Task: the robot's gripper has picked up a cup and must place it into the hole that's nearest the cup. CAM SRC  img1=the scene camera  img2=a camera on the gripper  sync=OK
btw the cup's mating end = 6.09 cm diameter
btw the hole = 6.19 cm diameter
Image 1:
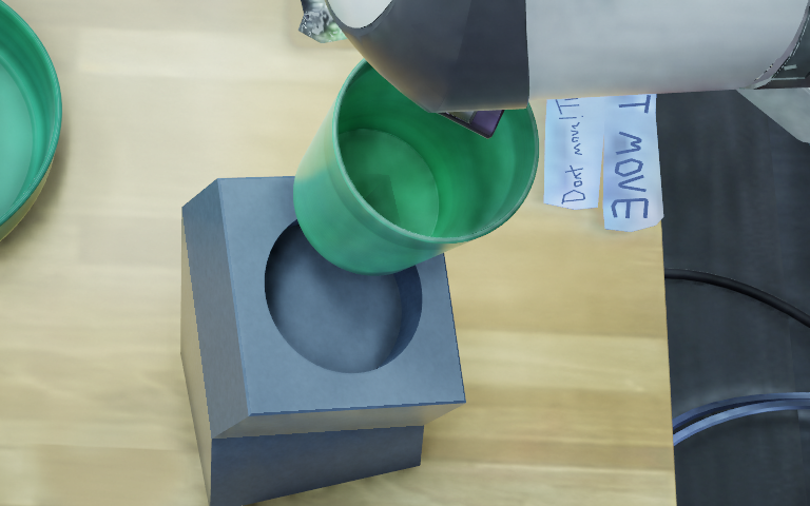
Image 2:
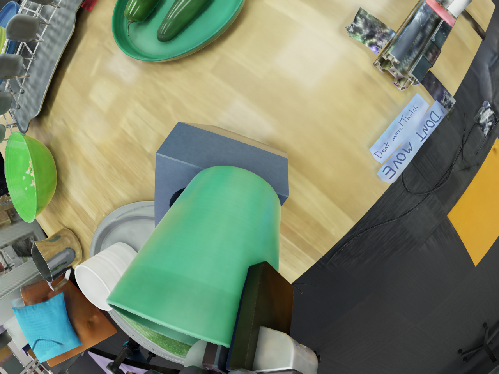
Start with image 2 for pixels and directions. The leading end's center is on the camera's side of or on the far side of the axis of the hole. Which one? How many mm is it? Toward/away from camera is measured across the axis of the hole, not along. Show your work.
Image 2: leading end at (234, 201), hole at (209, 216)
Image 1: leading end at (367, 200), hole at (344, 290)
Let g be the gap along the axis, d the offset away from image 2's camera, and s the offset to the right in image 2
s ≈ 13.9 mm
In image 2 it looks -12.9 mm out along the axis: 0.81 g + 0.58 d - 0.03 s = -12.9
In image 1 it looks -22.6 mm across the axis (down is positive): 0.92 d + 0.39 s = -22.6
Solving: g = 6.4 mm, d = -30.5 mm
So: 30.5 mm to the camera's side

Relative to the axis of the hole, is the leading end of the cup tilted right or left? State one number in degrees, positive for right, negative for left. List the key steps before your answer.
Leading end at (234, 201)
50 mm back along its center line: (208, 274)
If it were straight, that would be at (219, 277)
The difference has a component of 11.3 px left
At about 2.07 px/mm, that's 11.3 / 2.07 = 5.5 mm
Its tail end leans asin(5.5 / 50) = 6° that way, so its leading end points right
So: 6
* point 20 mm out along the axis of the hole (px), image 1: (365, 276)
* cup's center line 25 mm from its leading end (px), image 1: (387, 182)
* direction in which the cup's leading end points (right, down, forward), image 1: [-0.29, 0.24, 0.93]
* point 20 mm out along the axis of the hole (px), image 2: (202, 239)
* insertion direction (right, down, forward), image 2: [0.11, -0.70, 0.71]
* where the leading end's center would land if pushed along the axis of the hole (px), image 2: (235, 193)
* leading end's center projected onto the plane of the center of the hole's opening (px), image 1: (360, 205)

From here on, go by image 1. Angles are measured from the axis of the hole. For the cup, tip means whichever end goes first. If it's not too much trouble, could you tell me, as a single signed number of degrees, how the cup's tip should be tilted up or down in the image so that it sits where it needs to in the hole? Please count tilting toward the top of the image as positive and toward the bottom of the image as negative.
-2°

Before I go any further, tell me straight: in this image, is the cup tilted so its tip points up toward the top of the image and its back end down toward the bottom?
Yes
